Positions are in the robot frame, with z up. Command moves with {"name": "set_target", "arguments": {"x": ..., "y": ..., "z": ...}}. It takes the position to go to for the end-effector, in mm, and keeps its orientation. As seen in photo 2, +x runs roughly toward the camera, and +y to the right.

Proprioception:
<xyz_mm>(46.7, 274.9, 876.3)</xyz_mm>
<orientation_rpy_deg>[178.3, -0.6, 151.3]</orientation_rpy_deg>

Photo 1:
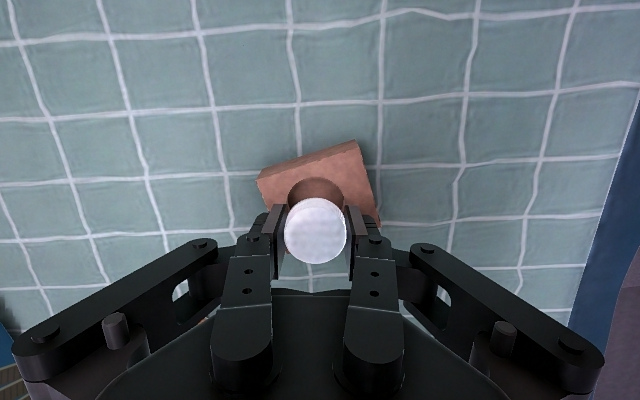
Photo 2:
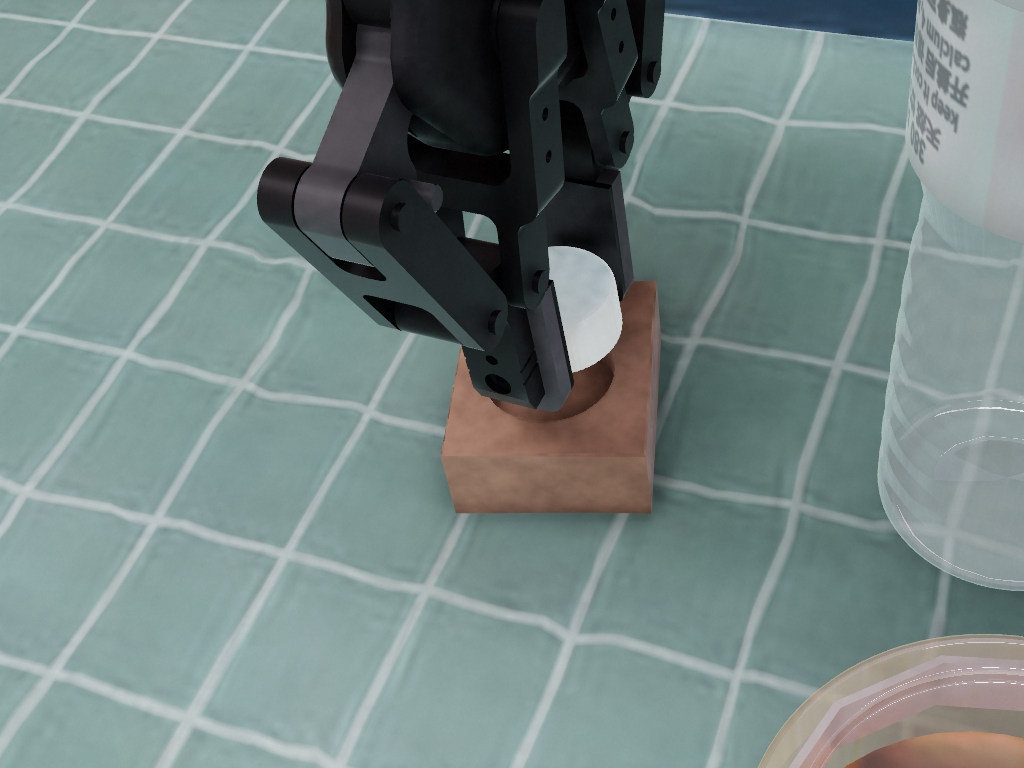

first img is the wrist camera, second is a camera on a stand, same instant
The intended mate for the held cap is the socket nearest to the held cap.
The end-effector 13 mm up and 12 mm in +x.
{"name": "set_target", "arguments": {"x": 58.7, "y": 274.9, "z": 889.3}}

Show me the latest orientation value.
[178.3, -0.6, 151.3]
